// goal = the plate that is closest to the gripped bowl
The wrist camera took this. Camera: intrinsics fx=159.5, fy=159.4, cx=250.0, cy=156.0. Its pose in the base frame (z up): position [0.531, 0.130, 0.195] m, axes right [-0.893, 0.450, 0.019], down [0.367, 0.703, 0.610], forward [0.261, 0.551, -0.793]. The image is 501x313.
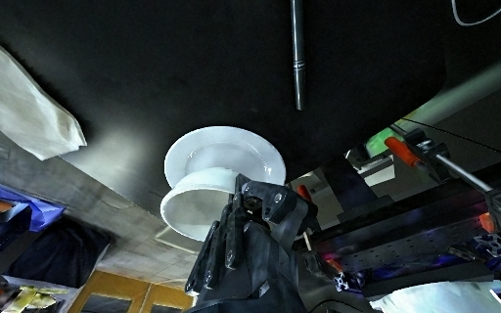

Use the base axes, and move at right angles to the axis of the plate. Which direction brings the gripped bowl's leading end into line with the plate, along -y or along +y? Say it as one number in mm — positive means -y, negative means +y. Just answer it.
-2.5
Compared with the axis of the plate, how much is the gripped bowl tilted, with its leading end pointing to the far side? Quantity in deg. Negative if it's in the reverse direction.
-1
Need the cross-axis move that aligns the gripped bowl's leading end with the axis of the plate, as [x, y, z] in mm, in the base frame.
[-6.9, 2.5, 0.0]
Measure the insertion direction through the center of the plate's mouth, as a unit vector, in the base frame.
[0.00, 0.00, -1.00]
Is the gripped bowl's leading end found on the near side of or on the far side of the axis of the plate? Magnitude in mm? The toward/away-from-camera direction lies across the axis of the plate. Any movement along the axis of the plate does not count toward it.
Can't tell exactly from this view: probably between 3.0 mm to the near side and 8.0 mm to the far side. I'd look again from closer, or from another side.
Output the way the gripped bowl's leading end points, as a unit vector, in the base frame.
[-0.04, 0.01, -1.00]
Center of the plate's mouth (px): (226, 180)
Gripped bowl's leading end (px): (221, 183)
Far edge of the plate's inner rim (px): (221, 212)
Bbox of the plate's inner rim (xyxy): [168, 131, 282, 212]
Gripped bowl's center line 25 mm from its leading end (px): (219, 196)
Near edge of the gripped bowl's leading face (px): (224, 167)
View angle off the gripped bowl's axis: 49°
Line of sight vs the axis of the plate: 46°
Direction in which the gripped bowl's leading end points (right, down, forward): [0.02, -0.62, 0.79]
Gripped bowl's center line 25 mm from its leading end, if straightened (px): (219, 196)
